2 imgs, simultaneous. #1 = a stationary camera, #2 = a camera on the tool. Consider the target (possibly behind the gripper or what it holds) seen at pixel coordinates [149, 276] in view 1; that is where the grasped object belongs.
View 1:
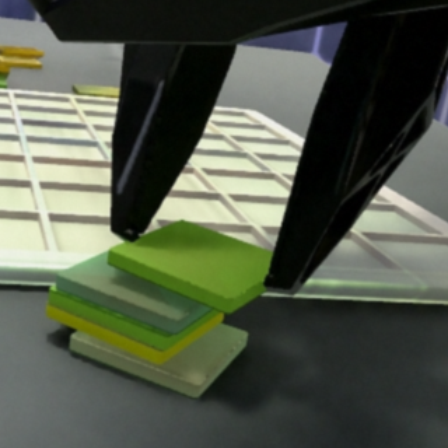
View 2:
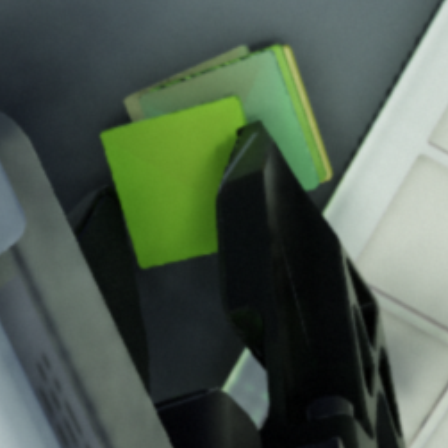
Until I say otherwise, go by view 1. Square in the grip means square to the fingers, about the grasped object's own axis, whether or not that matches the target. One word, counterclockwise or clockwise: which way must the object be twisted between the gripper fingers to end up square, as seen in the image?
counterclockwise
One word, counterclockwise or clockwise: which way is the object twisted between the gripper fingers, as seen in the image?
clockwise
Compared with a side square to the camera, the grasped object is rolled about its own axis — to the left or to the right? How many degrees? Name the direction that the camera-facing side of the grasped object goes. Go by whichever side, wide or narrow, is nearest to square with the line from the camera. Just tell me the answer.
left, 27 degrees
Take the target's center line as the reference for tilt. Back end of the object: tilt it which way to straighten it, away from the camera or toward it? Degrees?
Away from the camera, 2°
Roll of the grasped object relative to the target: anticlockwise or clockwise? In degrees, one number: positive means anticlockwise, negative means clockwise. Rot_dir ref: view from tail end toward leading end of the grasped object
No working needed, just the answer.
-4
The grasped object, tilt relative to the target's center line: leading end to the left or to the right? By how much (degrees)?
0 degrees
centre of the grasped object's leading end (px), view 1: (201,269)
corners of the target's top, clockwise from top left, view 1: (54,273), (126,240), (240,278), (178,320)
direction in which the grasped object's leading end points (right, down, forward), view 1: [-0.10, 0.93, 0.36]
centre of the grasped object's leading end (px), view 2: (190,181)
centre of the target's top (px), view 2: (227,142)
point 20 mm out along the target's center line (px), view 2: (208,164)
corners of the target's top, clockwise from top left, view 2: (136,97), (271,48), (320,187), (186,230)
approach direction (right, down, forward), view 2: [0.20, -0.23, 0.95]
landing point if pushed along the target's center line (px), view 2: (193,178)
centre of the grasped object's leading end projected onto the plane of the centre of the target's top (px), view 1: (198,283)
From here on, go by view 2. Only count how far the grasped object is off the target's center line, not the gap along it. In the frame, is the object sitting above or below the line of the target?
Below
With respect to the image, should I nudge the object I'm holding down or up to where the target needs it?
up
